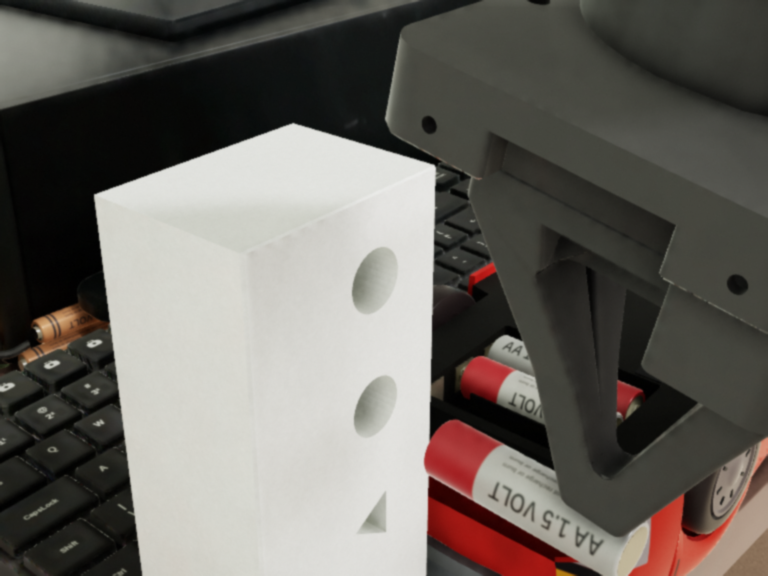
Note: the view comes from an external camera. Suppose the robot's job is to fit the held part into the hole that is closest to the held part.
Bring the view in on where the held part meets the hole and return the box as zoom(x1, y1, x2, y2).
zoom(110, 116, 570, 576)
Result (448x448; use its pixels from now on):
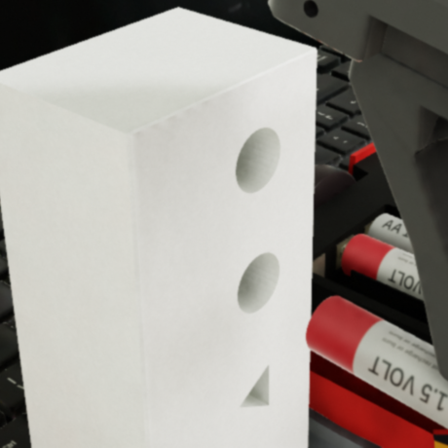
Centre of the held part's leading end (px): (318, 319)
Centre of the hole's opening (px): (258, 283)
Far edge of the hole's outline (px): (274, 290)
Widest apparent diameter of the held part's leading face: 57 px
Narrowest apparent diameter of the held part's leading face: 26 px
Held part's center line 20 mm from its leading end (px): (389, 358)
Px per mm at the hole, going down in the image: 4.2
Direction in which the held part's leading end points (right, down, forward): [-0.76, -0.36, 0.55]
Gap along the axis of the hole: 19.7 mm
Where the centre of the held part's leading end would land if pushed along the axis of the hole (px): (254, 289)

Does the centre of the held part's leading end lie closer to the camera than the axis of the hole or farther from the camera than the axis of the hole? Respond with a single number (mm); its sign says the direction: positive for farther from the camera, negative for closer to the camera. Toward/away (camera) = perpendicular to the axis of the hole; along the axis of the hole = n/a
-0.7

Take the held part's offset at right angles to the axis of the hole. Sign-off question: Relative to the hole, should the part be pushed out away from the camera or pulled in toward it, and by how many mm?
Out away from the camera, 0.7 mm

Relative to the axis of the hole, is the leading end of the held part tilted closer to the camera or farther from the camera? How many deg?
2.0° closer

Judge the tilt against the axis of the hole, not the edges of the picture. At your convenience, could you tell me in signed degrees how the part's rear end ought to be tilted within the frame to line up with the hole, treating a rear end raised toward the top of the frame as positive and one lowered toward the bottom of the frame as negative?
+3.2°

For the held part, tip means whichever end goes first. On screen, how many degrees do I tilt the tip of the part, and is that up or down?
3.2°, down

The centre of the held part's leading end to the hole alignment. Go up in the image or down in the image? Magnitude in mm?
1.7 mm up
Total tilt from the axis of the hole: 3.8°
